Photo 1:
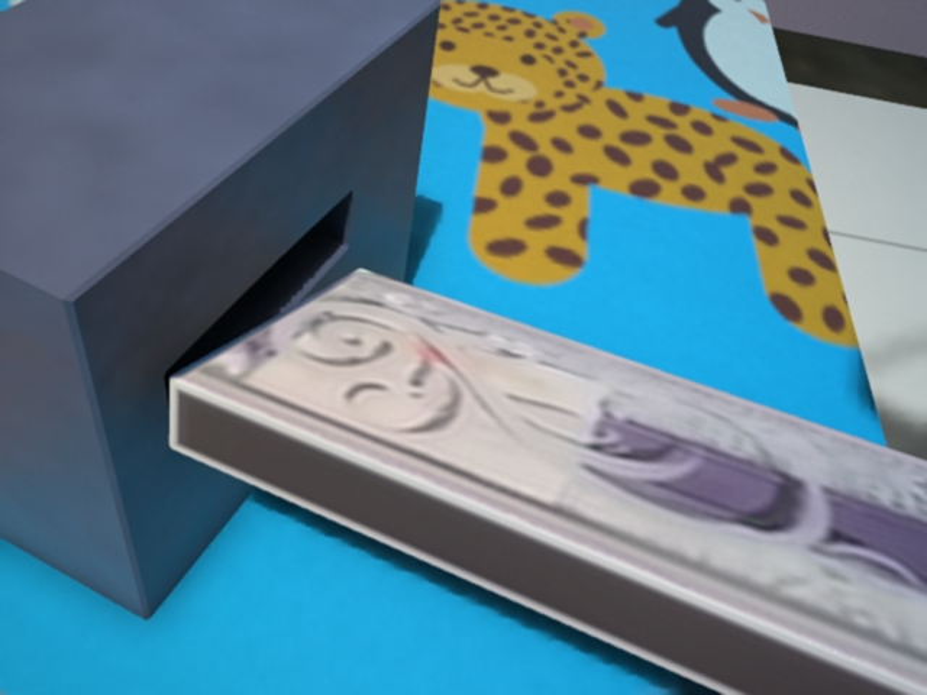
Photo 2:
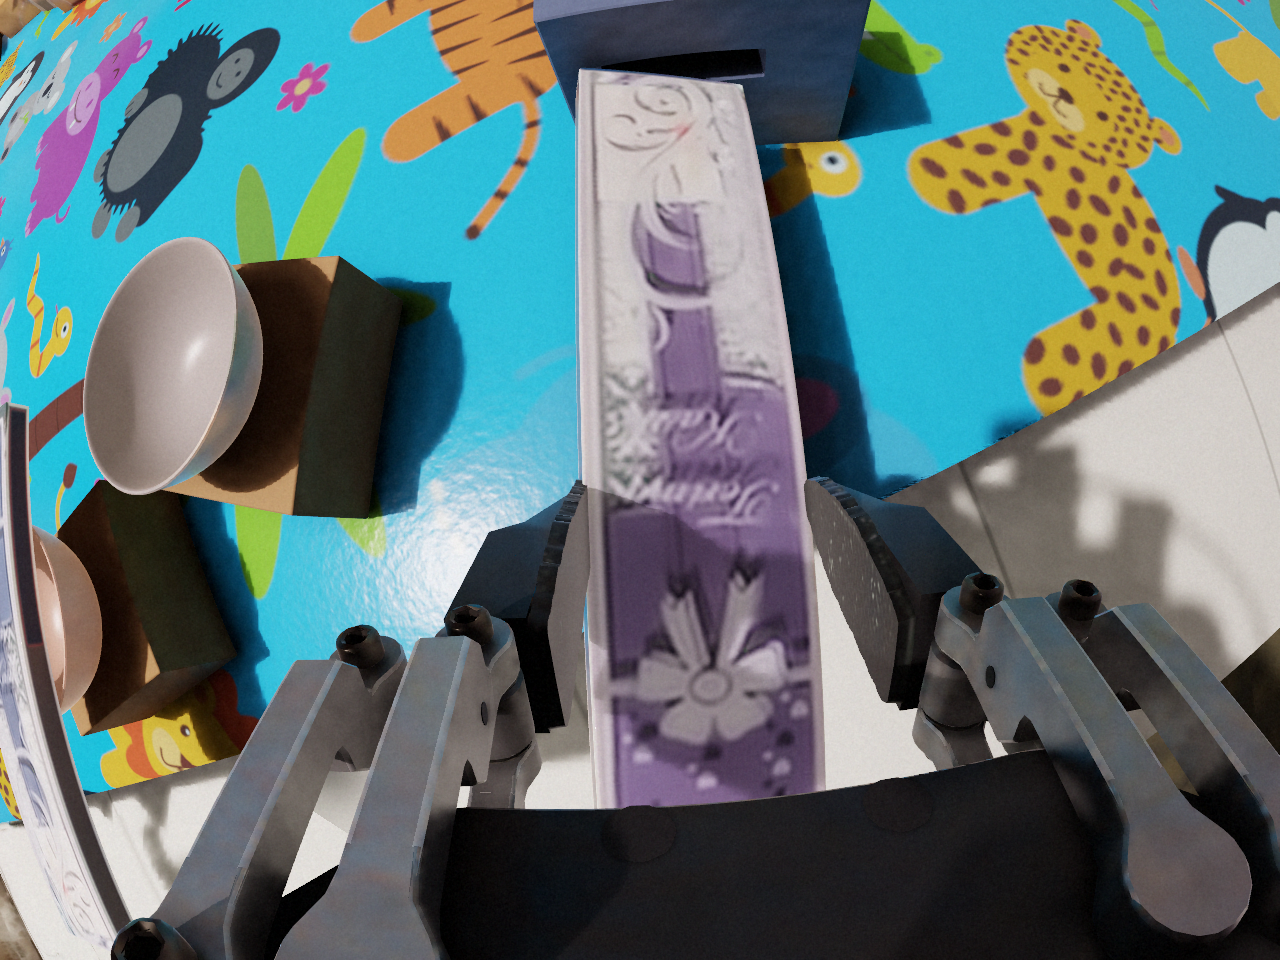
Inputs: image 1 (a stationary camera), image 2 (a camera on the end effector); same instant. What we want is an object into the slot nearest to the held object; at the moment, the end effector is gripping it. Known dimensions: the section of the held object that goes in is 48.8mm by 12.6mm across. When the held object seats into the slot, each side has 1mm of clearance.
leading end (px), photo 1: [275, 345]
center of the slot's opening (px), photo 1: [270, 301]
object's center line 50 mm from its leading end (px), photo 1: [578, 461]
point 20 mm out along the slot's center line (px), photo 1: [378, 351]
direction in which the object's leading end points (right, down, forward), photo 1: [-0.90, -0.32, 0.30]
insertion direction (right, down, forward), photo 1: [-0.89, -0.41, 0.20]
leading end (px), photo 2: [659, 87]
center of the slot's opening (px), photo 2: [682, 69]
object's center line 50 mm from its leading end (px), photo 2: [672, 213]
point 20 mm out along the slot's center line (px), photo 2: [689, 118]
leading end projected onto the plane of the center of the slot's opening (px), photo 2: [657, 73]
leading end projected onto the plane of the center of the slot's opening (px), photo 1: [242, 329]
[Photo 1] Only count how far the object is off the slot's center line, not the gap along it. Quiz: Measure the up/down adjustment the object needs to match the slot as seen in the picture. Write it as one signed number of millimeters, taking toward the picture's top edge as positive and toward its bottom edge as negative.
+6.0 mm
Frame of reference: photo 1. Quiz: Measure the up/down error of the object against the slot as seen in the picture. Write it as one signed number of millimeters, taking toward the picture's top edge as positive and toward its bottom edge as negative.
-6.0 mm
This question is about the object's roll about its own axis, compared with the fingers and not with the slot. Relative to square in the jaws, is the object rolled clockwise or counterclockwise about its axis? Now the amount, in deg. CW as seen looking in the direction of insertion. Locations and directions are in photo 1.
clockwise, 13 degrees
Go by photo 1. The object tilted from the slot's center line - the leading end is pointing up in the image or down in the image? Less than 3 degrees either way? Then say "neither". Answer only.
down
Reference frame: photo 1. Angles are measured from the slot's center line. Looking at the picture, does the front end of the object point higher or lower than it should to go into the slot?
lower
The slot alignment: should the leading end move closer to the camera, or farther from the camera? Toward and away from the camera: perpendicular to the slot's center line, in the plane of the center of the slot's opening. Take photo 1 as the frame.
farther
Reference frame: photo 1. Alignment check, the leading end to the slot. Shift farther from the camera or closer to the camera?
farther
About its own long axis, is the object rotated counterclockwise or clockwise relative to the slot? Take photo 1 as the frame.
clockwise
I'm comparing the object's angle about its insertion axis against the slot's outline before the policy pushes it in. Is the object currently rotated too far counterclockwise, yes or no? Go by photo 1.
No.
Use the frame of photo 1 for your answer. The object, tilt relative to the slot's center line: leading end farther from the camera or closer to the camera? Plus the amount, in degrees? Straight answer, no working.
farther, 6 degrees
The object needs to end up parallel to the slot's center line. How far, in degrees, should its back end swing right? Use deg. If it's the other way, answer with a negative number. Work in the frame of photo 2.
1
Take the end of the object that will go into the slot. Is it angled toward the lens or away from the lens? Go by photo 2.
Away from the lens
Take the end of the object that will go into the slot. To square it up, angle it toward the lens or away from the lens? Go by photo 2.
Toward the lens
